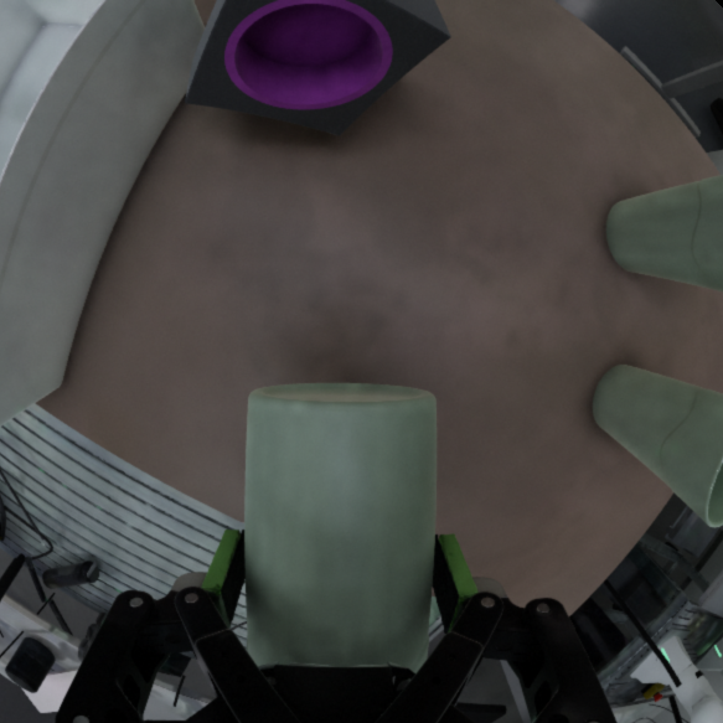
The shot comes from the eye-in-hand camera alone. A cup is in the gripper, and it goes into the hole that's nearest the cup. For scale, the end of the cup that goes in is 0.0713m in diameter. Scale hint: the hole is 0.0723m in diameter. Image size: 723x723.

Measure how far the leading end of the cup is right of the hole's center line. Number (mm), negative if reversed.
+4.7
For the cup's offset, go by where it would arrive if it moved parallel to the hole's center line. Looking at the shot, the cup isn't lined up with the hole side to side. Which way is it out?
Right
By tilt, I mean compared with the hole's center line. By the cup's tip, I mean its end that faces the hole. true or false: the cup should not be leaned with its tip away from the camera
false
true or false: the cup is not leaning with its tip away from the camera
true
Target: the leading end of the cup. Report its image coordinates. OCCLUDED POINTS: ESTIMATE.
(342, 389)
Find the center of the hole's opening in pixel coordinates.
(308, 59)
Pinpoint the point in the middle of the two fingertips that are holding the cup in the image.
(339, 540)
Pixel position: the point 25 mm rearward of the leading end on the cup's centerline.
(341, 457)
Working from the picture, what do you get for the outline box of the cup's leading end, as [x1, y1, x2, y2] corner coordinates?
[250, 381, 435, 403]
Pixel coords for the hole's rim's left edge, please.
(236, 68)
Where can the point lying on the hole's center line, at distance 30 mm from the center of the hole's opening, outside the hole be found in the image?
(311, 97)
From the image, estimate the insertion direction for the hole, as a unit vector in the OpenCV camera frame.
[-0.06, -1.00, -0.01]
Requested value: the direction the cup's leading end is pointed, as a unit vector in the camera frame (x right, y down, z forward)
[0.01, -0.99, -0.13]
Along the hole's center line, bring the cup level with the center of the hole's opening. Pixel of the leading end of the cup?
(318, 59)
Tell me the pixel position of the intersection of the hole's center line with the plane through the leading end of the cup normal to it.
(329, 390)
